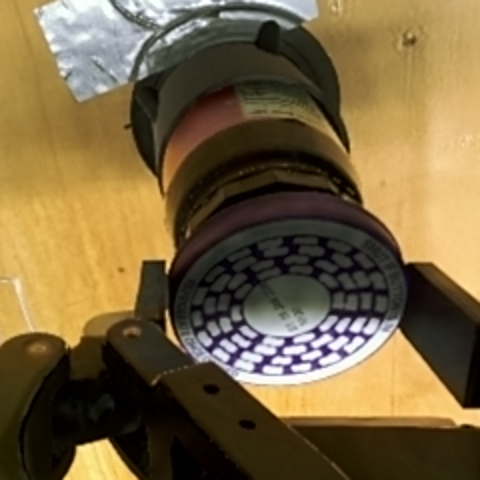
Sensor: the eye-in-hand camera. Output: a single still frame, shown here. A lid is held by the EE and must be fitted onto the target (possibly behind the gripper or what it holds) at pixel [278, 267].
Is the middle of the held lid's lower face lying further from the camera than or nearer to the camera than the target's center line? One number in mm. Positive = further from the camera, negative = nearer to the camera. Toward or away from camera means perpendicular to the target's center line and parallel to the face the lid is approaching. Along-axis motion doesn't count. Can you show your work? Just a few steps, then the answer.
Leading end at [282, 288], target at [278, 267]
Gap along the axis ≈ 14.5 mm
Pushed straight on, it lands at [273, 259]
Its miss has a component of 8.6 px nearer to the camera
Scale that way ≈ 2.62 px/mm
Offset = 8.6 / 2.62 = 3.3 mm
Final answer: -3.3

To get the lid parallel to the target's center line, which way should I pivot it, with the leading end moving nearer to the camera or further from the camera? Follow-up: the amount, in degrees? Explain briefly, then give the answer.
If it were straight, the lid would be seen about 39° from end-on
It's seen about 44° from end-on
Its rear end leans 44 - 39 = 5° further from the camera, so its leading end points nearer to the camera
Final answer: Further, 5°

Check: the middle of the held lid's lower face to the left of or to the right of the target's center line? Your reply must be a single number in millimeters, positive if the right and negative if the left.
-0.7

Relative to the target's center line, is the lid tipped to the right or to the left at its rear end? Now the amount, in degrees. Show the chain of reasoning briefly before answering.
Leading end at [282, 288]
10 mm back along its center line: [288, 313]
If it were straight, that would be at [288, 311]
The difference has a component of 0.8 px to the left
At about 3.73 px/mm, that's 0.8 / 3.73 = 0.2 mm
Its rear end leans asin(0.2 / 10) = 1° that way, so its leading end points to the right
Final answer: Left, 1°
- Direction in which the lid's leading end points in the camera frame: [0.01, -0.57, 0.82]
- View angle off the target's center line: 37°
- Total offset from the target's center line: 3.4 mm
